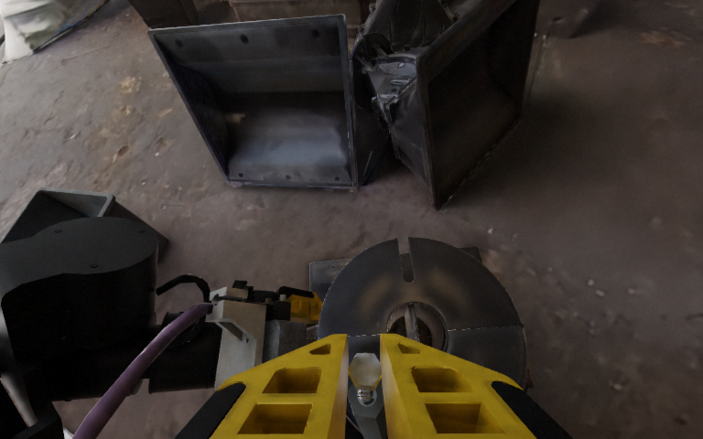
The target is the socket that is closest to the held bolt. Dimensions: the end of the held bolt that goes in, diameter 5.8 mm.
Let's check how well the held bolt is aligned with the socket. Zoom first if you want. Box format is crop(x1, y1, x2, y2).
crop(320, 339, 420, 439)
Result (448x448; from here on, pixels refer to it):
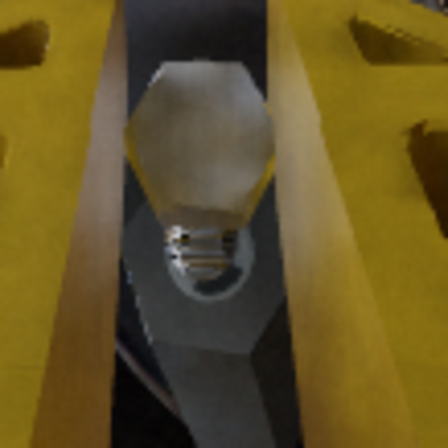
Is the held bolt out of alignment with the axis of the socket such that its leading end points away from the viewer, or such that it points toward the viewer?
Away
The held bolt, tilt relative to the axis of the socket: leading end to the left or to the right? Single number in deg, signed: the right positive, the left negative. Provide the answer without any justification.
-6
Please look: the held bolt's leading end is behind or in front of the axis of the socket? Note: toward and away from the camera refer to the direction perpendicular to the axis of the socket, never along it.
In front
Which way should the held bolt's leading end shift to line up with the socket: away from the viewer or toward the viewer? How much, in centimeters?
0.19 cm away
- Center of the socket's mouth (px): (209, 251)
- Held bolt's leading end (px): (201, 242)
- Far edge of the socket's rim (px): (197, 211)
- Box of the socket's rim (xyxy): [171, 209, 247, 295]
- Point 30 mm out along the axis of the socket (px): (165, 108)
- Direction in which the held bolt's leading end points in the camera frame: [0.03, 0.74, 0.67]
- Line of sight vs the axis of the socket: 18°
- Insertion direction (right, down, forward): [0.14, 0.75, 0.65]
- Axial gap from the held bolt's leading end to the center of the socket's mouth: 0.82 cm
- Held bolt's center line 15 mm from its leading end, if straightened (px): (179, 172)
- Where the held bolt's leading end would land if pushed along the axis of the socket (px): (212, 275)
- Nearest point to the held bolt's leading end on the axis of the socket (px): (199, 217)
